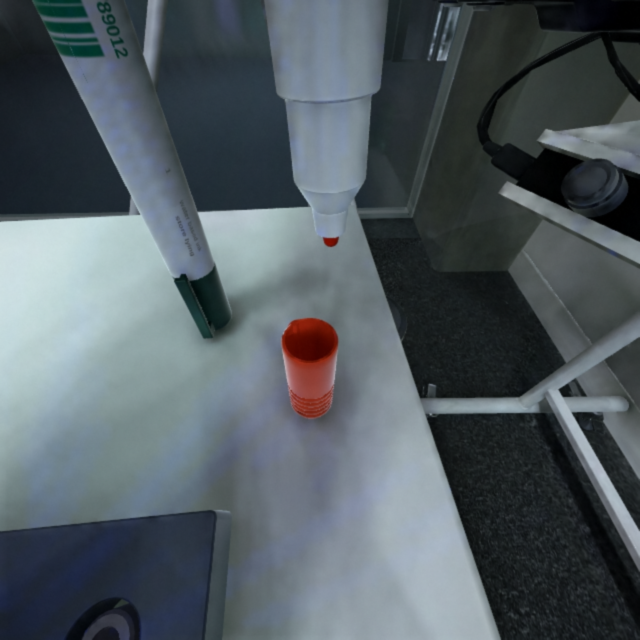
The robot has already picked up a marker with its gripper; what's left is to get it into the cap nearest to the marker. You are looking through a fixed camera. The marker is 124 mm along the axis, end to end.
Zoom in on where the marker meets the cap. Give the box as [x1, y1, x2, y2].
[180, 50, 540, 410]
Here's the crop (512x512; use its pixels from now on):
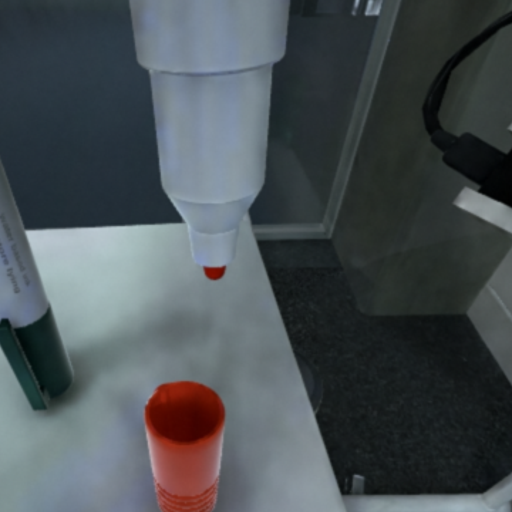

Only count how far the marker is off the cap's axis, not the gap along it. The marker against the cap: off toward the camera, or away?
away

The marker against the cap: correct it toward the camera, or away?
toward the camera

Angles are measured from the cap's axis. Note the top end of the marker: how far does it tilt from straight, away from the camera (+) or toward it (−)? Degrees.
5°

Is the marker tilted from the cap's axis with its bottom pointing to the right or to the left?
right

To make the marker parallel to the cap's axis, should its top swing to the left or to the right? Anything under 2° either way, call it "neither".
right
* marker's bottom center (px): (214, 277)
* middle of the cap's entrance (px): (184, 411)
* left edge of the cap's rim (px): (149, 411)
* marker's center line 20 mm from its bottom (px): (212, 149)
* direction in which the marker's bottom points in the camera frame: [0.04, 0.67, 0.74]
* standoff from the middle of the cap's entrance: 27.2 mm
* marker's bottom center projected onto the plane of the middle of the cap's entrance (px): (209, 377)
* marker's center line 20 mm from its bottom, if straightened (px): (221, 155)
